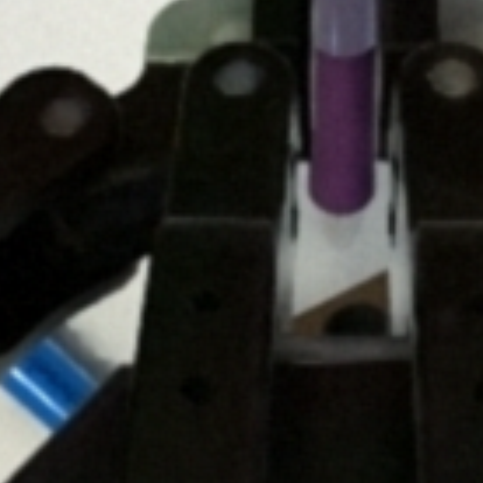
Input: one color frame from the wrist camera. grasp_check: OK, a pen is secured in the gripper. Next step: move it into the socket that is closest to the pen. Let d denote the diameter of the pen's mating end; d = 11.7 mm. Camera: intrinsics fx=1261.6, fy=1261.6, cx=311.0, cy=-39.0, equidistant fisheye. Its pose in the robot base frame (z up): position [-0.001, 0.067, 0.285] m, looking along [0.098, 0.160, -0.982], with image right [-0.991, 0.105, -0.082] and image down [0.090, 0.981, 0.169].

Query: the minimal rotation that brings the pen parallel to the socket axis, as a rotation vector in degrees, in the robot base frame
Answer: [7, 3, 6]

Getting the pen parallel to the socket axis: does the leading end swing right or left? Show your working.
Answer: Leading end at (340, 242)
50 mm back along its center line: (344, 47)
If it were straight, that would be at (308, 21)
The difference has a component of 31.4 px right
At about 6.59 px/mm, that's 31.4 / 6.59 = 4.8 mm
Its tail end leans asin(4.8 / 50) = 6° that way, so its leading end points left
=> Right

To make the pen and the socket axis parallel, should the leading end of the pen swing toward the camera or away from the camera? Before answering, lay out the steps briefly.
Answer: If it were straight, the pen would be seen about 43° from end-on
It's seen about 36° from end-on
Its tail end leans 43 - 36 = 7° toward the camera, so its leading end points away from the camera
=> Toward

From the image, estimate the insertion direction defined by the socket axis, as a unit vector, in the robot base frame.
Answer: [0.02, 0.91, -0.42]
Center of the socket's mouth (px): (357, 328)
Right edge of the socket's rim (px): (388, 323)
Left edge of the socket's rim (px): (326, 332)
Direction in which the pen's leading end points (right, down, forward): [0.01, 0.75, 0.67]
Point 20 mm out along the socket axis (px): (348, 261)
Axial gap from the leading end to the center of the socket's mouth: 28.5 mm
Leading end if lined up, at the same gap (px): (343, 231)
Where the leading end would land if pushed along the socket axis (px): (354, 339)
